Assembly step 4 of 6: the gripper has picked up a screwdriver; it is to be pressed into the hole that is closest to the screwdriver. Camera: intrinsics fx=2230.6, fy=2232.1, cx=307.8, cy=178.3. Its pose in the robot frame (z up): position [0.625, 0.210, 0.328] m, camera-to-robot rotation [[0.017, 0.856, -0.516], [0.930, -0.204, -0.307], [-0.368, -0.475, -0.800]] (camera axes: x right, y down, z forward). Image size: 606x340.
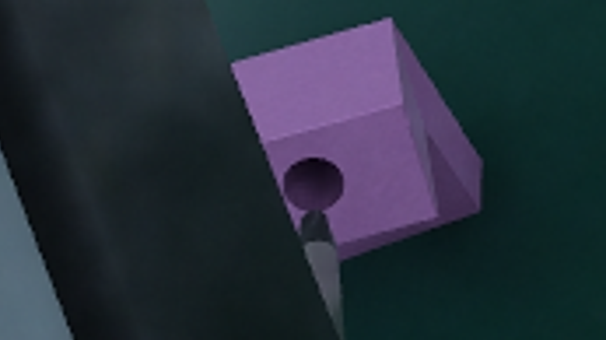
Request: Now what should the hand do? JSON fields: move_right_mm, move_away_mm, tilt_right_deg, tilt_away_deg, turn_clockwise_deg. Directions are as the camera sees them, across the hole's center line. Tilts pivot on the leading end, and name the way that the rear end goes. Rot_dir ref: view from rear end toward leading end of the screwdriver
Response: {"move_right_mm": 0.0, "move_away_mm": 7.7, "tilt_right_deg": 0, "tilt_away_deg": 6, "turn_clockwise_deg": 0}

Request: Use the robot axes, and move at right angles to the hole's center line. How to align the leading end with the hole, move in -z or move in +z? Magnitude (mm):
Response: -z, 6.2 mm

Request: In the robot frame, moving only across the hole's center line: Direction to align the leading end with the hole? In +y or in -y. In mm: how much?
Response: -y, 2.1 mm

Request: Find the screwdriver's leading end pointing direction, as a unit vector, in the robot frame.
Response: [-0.80, -0.22, -0.56]

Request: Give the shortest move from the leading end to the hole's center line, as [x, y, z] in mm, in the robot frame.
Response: [4.0, -2.1, -6.2]

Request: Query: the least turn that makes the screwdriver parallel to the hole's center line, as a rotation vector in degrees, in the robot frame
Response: [0, 5, -2]
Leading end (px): (315, 213)
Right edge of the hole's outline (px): (344, 182)
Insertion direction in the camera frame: [-0.02, -0.47, 0.88]
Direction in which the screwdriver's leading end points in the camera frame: [-0.01, -0.38, 0.93]
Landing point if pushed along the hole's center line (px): (310, 133)
